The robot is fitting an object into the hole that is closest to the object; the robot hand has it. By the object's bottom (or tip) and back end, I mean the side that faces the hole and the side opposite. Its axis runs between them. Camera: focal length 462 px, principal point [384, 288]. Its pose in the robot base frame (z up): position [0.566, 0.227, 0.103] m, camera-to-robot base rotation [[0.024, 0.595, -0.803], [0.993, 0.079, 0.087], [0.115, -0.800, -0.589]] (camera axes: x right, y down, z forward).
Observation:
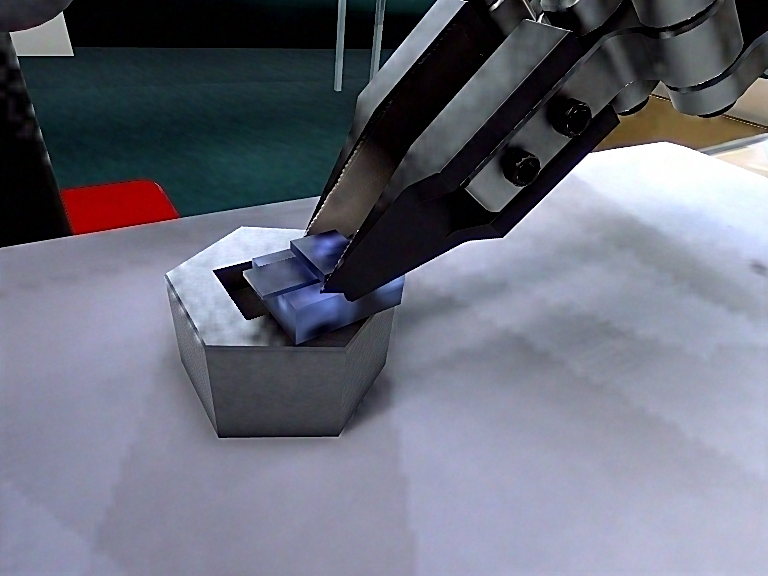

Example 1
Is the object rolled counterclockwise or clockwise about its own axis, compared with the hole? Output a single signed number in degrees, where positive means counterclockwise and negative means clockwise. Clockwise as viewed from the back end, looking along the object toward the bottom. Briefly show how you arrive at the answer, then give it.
Across its bottom, its midline runs from [273, 317] to [375, 282]
Matched to the hole, that would run from [273, 316] to [376, 282]
So it's rolled about 1° counterclockwise
=> 1

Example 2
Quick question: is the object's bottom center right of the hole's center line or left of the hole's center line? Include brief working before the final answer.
Bottom at [328, 298], hole at [285, 277]
Gap along the axis ≈ 0.4 mm
Pushed straight in, it lands at [328, 299]
Its miss has a component of 43.0 px right
Scale that way ≈ 4.47 px/mm
Offset = 43.0 / 4.47 = 9.6 mm
=> Right

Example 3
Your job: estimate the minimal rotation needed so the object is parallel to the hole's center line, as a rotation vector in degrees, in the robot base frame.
[-1, 0, 0]

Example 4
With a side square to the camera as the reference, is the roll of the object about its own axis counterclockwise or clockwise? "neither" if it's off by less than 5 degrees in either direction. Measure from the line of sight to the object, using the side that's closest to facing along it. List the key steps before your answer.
Across its bottom, its midline runs from [273, 317] to [375, 282]
Square to the camera, that would run from [268, 296] to [386, 300]
So it's rolled about 32° counterclockwise
=> Counterclockwise

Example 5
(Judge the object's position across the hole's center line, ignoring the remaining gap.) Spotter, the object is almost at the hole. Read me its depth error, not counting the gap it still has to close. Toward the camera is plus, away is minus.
+7.9 mm

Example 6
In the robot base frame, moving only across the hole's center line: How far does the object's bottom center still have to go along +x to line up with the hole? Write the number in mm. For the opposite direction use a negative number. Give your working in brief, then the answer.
Move right ≈ -9.6 mm, along [-0.10, 1.00, 0.00]
Move farther from the camera ≈ 7.9 mm, along [-1.00, -0.10, 0.00]
x: -9.6 × -0.1 + 7.9 × -1.0 = -6.9 mm
=> -6.9

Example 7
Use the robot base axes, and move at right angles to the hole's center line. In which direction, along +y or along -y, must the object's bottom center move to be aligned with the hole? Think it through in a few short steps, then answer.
Move right ≈ -9.6 mm, along [-0.10, 1.00, 0.00]
Move farther from the camera ≈ 7.9 mm, along [-1.00, -0.10, 0.00]
y: -9.6 × 1.0 + 7.9 × -0.1 = -10.4 mm
=> -y

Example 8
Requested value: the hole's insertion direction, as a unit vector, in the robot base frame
[0.00, 0.00, -1.00]

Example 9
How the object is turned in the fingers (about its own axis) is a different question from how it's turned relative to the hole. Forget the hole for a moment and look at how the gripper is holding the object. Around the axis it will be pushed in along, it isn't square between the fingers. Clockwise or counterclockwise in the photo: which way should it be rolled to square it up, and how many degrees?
clockwise, 17 degrees

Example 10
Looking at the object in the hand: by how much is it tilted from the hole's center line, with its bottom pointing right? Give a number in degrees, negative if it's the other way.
1

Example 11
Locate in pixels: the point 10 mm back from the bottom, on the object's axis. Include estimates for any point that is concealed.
[329, 260]

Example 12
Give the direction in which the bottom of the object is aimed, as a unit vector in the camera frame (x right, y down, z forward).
[-0.10, 0.80, 0.59]

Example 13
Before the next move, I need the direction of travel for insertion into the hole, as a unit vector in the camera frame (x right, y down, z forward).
[-0.12, 0.80, 0.59]

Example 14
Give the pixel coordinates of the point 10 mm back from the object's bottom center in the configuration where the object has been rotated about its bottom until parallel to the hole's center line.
[330, 260]

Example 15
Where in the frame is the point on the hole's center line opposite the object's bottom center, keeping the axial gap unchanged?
[285, 276]
